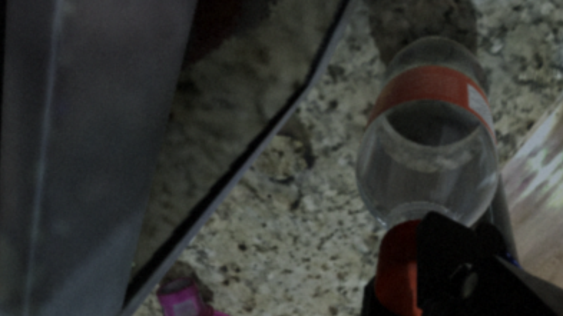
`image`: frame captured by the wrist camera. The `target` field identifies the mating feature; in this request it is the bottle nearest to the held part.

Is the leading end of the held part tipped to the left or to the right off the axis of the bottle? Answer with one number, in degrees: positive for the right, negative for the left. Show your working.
Leading end at (420, 250)
10 mm back along its center line: (419, 270)
If it were straight, that would be at (418, 270)
The difference has a component of 1.0 px to the right
At about 2.87 px/mm, that's 1.0 / 2.87 = 0.3 mm
Its tail end leans asin(0.3 / 10) = 2° that way, so its leading end points to the left
Final answer: -2
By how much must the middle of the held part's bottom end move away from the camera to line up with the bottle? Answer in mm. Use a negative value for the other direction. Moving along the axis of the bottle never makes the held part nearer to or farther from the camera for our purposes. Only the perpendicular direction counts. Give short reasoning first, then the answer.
Leading end at (420, 250), bottle at (421, 238)
Gap along the axis ≈ 9.6 mm
Pushed straight on, it lands at (422, 234)
Its miss has a component of 4.1 px nearer to the camera
Scale that way ≈ 1.99 px/mm
Offset = 4.1 / 1.99 = 2.1 mm
Final answer: 2.1
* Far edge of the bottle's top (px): (418, 269)
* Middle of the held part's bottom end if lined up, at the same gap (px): (419, 255)
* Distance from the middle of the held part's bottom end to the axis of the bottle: 2.1 mm
